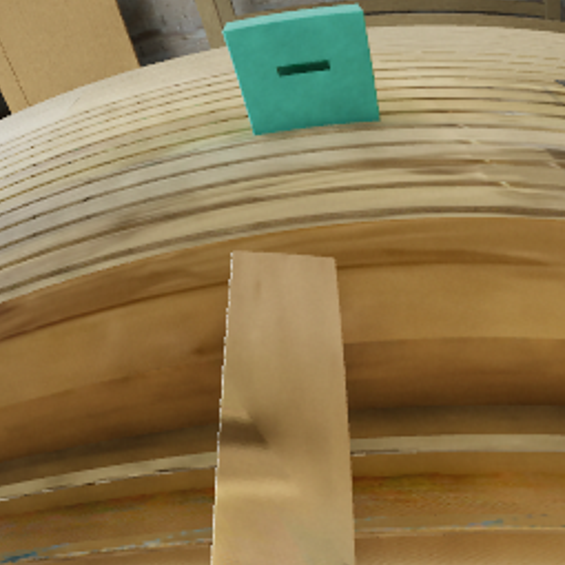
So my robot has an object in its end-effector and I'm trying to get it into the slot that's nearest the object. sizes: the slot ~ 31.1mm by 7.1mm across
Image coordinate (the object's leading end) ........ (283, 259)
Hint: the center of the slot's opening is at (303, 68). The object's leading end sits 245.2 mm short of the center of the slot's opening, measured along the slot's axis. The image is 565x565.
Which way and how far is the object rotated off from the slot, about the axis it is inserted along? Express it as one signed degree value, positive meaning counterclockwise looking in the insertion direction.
-15°
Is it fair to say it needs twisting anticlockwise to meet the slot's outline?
Yes
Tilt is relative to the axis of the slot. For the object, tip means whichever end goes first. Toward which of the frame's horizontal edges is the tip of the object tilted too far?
Toward the top edge
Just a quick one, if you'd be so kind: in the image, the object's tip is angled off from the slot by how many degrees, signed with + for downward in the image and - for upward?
-5°
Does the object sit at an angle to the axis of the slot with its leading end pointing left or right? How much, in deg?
1 deg left
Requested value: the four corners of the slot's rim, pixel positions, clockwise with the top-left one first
(276, 67), (328, 59), (330, 69), (278, 76)
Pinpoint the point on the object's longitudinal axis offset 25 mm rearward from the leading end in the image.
(283, 313)
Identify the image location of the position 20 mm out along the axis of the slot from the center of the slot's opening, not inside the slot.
(304, 75)
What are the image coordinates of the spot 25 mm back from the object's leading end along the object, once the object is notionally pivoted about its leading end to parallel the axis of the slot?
(282, 307)
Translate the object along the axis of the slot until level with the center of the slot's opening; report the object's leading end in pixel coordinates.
(283, 67)
